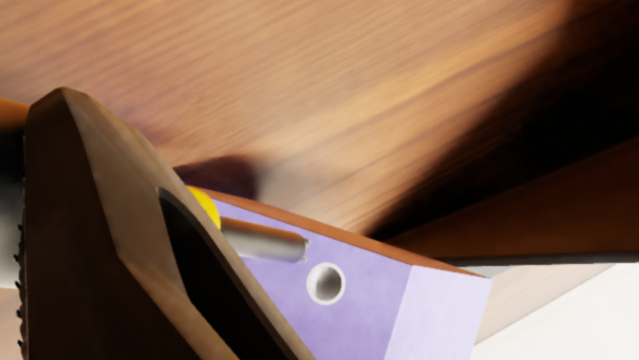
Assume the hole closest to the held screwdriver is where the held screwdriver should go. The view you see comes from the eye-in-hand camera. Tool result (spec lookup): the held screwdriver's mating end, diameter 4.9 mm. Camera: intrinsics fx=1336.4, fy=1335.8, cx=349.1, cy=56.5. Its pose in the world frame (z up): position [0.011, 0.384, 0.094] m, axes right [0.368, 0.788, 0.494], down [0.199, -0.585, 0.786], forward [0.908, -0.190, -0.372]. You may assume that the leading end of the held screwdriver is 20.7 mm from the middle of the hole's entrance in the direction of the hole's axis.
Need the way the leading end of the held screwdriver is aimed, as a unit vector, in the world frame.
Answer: [1.00, -0.07, -0.05]
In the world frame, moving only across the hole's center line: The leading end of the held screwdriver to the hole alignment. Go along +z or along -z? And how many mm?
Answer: +z, 1 mm
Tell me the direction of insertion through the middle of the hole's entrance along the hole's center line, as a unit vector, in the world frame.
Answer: [1.00, 0.00, 0.00]
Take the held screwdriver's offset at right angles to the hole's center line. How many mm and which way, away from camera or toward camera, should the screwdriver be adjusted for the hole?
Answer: 4 mm away from the camera.
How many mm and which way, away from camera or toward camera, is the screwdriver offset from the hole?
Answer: 4 mm toward the camera.
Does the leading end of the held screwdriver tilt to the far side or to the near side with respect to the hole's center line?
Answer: Far side
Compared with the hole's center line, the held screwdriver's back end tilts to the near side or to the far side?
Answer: Near side
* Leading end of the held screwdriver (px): [303, 250]
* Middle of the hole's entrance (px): [325, 283]
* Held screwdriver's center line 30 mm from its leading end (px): [233, 237]
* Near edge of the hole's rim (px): [341, 285]
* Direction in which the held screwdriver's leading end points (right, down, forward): [0.29, 0.20, 0.94]
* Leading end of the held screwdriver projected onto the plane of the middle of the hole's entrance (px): [351, 258]
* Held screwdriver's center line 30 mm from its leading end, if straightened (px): [216, 235]
